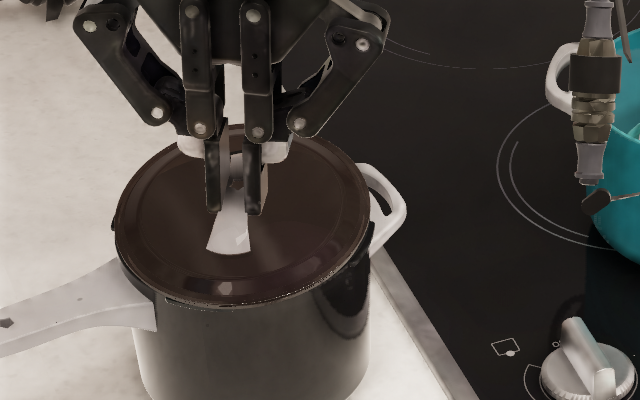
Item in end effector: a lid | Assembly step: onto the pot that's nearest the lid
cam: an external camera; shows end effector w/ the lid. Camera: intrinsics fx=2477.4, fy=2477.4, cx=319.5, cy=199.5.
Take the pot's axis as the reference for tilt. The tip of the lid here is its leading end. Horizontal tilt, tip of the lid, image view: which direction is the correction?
Left
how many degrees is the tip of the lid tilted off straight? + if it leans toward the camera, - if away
-7°
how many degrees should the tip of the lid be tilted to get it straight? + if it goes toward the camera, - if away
+7°
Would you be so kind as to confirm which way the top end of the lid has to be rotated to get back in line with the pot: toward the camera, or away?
Away
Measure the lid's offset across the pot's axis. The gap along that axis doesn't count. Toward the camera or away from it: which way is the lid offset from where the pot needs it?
Toward
